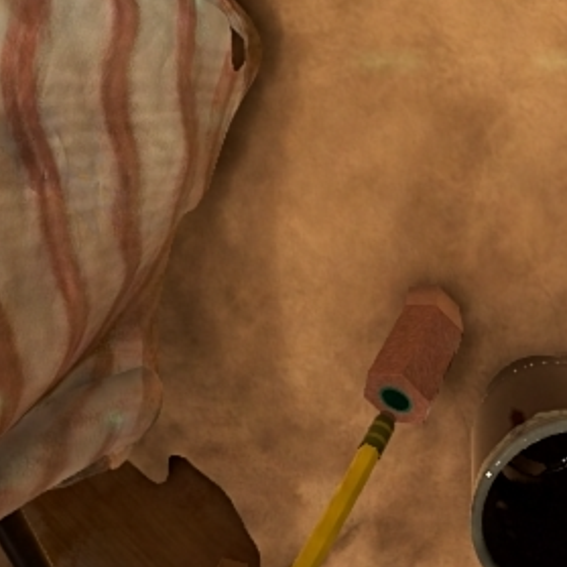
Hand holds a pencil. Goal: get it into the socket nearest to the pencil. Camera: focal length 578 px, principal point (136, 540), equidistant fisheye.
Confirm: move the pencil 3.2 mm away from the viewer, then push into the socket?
No. Tilt the pencil's rear end 9 deg away from the viewer, pivoting on its leading end. Then make that move, and push it straight in.
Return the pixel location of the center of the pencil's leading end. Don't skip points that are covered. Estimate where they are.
(388, 416)
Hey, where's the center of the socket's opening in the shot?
(395, 400)
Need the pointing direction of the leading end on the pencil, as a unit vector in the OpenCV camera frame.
[0.57, -0.76, 0.32]
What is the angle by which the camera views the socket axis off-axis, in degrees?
54 deg
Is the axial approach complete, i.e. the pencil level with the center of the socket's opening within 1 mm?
no
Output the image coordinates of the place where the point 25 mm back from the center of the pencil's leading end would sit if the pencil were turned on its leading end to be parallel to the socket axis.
(357, 473)
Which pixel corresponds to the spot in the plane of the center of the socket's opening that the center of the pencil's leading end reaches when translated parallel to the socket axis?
(399, 395)
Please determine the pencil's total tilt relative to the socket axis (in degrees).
9 deg
